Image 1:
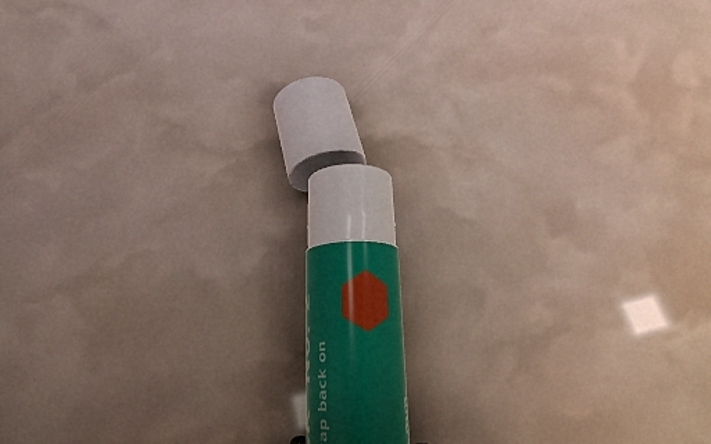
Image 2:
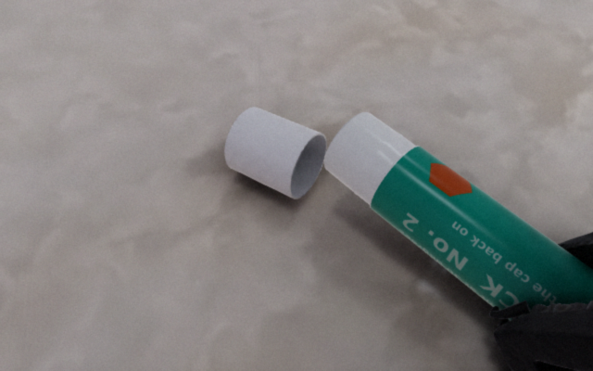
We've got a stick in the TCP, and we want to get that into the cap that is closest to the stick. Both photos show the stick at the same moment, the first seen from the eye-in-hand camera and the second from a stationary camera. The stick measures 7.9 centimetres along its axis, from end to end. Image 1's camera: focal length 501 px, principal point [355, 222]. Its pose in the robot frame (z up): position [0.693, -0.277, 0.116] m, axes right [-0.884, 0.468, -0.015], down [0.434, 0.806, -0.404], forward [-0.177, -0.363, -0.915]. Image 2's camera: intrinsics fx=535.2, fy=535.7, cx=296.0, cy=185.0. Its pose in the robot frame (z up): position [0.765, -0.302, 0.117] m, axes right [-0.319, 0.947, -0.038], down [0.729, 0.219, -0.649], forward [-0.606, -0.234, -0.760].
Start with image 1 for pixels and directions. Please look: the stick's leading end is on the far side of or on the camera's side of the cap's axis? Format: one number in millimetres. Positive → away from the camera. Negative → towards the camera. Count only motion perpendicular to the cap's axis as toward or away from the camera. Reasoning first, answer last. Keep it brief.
Image 1: leading end at [349, 179], cap at [327, 172]
Image 2: leading end at [347, 141], cap at [308, 166]
Let g be the gap along the axis, d the offset away from image 1's camera, and s the offset to the right in image 1
s ≈ 4.4 mm
In image 1 it looks 2.7 mm out along the axis: 0.87 g + 0.49 d - 0.01 s = 2.7
In image 2 it looks -9.8 mm across the axis (down is positive): 0.54 d - 0.84 s = -9.8
Solving: g = 9.5 mm, d = -11.3 mm
Answer: -11.3
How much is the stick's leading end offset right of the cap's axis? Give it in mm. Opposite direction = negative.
+4.4
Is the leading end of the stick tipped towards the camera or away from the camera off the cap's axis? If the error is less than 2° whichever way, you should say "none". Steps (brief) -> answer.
If it were straight, the stick would be seen about 62° from end-on
It's seen about 69° from end-on
Its back end leans 69 - 62 = 7° away from the camera, so its leading end points towards the camera
Answer: towards
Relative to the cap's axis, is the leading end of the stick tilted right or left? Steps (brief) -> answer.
Leading end at [349, 179]
30 mm back along its center line: [354, 321]
If it were straight, that would be at [387, 314]
The difference has a component of 34.0 px left
At about 5.16 px/mm, that's 34.0 / 5.16 = 6.6 mm
Its back end leans asin(6.6 / 30) = 13° that way, so its leading end points right
Answer: right
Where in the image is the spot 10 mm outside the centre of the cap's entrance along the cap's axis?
[337, 208]
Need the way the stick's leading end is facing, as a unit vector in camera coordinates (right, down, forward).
[-0.03, -0.96, 0.29]
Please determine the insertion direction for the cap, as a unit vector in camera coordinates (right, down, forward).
[-0.24, -0.89, 0.39]
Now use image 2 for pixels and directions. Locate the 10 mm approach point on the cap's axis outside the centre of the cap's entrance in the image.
[340, 180]
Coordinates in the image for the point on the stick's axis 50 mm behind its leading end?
[518, 271]
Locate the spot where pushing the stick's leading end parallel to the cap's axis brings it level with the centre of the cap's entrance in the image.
[315, 127]
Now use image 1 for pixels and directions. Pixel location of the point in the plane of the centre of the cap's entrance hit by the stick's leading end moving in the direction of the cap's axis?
[339, 143]
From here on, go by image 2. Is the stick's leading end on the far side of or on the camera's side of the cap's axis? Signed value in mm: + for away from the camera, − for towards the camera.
-6.7
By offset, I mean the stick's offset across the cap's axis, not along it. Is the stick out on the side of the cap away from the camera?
No
